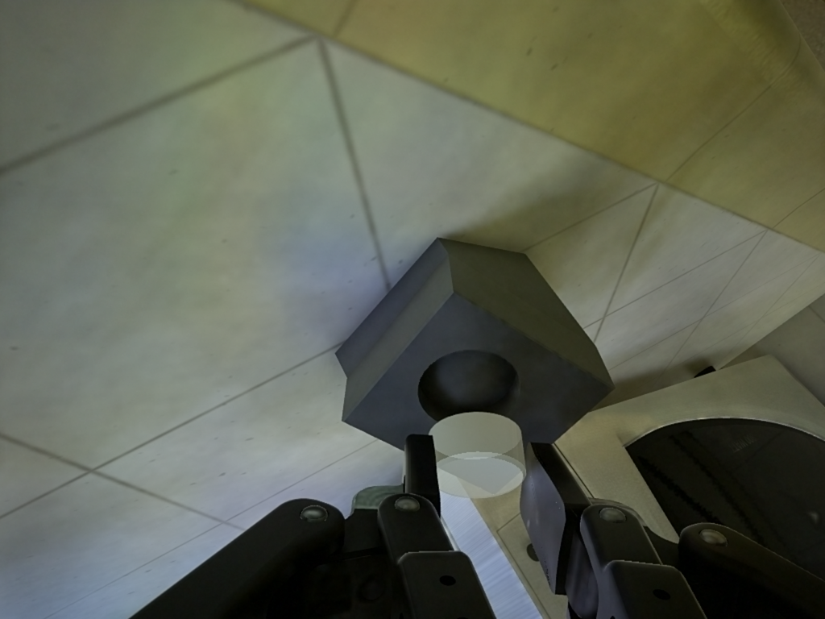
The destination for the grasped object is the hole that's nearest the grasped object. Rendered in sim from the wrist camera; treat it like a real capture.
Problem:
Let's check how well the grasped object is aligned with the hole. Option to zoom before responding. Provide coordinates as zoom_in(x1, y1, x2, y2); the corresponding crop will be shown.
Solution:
zoom_in(340, 250, 590, 500)
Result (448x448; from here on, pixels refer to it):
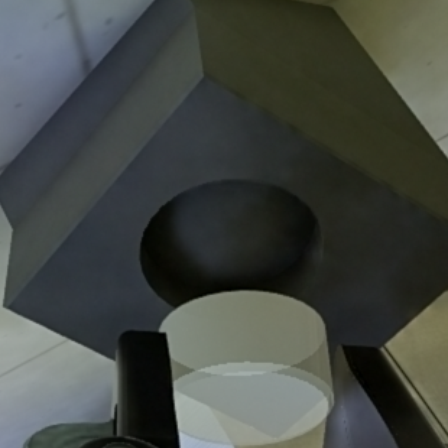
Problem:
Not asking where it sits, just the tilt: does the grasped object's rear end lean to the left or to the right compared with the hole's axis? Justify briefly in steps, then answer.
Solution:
Leading end at (241,335)
10 mm back along its center line: (245,392)
If it were straight, that would be at (248,382)
The difference has a component of 4.4 px to the left
At about 6.47 px/mm, that's 4.4 / 6.47 = 0.7 mm
Its rear end leans asin(0.7 / 10) = 4° that way, so its leading end points to the right
=> Left
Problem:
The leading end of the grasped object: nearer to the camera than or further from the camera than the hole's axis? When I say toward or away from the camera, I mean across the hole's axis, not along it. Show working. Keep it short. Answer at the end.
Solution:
Leading end at (241,335), hole at (231,252)
Gap along the axis ≈ 7.7 mm
Pushed straight in, it lands at (236,302)
Its miss has a component of 50.2 px further from the camera
Scale that way ≈ 4.53 px/mm
Offset = 50.2 / 4.53 = 11.1 mm
=> Further
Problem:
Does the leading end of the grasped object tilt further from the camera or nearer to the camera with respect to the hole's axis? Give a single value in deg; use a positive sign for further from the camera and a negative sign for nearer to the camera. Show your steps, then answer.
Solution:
If it were straight, the grasped object would be seen about 45° from end-on
It's seen about 60° from end-on
Its rear end leans 60 - 45 = 15° further from the camera, so its leading end points nearer to the camera
=> -15
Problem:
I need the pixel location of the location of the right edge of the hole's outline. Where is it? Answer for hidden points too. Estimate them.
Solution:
(323,240)
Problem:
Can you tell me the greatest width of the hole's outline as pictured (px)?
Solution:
185
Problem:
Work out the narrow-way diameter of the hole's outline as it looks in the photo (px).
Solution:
140
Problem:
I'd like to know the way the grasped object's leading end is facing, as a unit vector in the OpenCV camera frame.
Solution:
[0.01, -0.74, 0.67]
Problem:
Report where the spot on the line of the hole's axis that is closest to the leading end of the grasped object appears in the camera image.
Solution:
(236,285)
